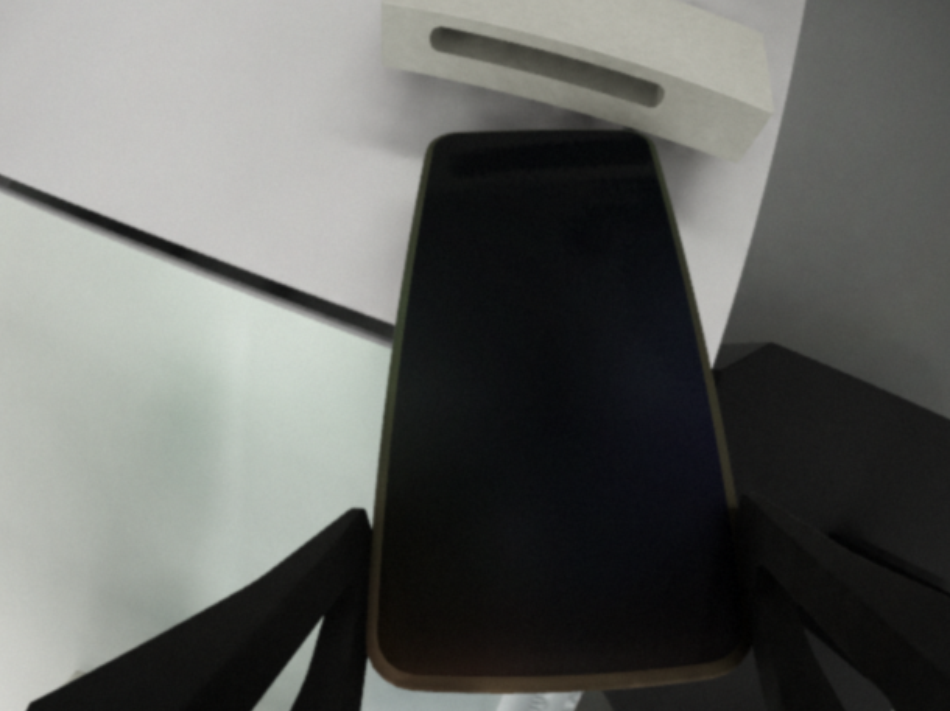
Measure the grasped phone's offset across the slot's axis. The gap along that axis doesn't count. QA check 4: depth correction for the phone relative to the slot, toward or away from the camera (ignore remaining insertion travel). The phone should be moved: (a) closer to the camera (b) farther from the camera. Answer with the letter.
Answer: a
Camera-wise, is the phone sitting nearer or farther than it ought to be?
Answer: farther
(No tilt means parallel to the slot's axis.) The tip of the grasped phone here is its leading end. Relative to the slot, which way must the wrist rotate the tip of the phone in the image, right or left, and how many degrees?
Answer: Right, 9.9 degrees
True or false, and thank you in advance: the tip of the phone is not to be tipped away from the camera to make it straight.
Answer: True
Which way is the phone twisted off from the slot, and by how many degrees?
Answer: Counterclockwise, 11.7°
